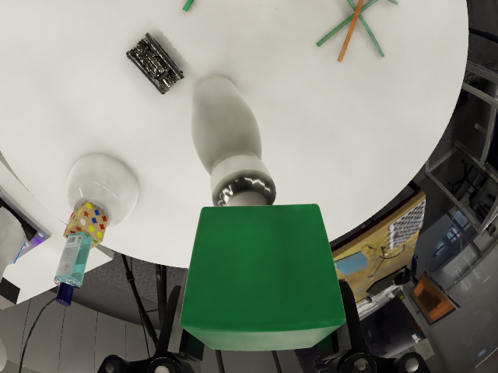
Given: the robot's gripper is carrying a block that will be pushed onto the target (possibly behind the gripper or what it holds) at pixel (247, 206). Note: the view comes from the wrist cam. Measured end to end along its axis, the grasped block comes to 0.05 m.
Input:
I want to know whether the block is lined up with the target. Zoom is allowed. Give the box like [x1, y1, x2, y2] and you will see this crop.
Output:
[60, 90, 330, 360]
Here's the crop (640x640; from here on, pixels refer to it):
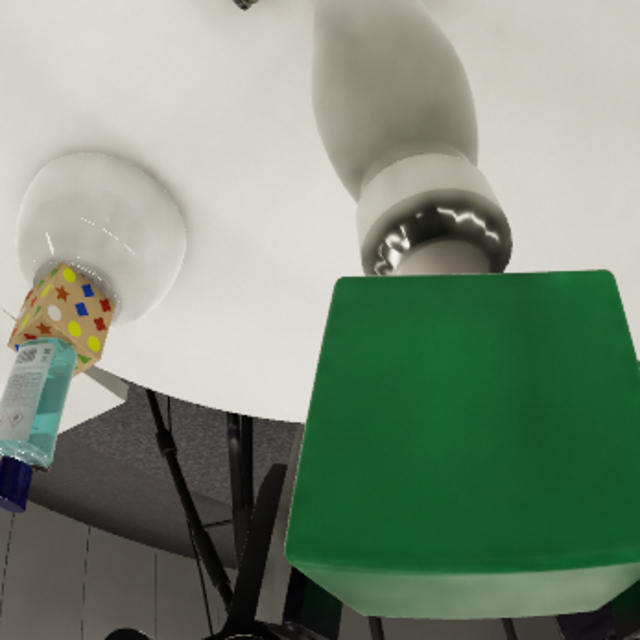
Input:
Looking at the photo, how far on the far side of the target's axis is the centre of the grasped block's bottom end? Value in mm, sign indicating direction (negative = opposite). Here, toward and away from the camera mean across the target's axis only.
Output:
-11
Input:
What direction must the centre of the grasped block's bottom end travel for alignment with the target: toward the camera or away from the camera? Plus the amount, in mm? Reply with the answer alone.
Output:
away, 11 mm
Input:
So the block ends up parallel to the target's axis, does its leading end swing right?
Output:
no
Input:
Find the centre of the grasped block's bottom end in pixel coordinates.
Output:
(475, 354)
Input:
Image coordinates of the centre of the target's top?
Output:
(444, 276)
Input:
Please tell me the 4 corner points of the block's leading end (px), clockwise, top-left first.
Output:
(334, 271), (614, 264), (576, 408), (376, 413)
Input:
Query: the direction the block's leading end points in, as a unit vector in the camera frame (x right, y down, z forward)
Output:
[0.01, -0.65, 0.76]
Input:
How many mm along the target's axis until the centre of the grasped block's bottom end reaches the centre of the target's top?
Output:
35 mm
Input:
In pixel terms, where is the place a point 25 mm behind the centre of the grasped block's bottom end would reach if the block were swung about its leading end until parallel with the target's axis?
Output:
(510, 460)
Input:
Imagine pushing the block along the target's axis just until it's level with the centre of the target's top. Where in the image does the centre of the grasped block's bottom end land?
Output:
(440, 244)
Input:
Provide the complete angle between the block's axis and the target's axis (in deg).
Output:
13°
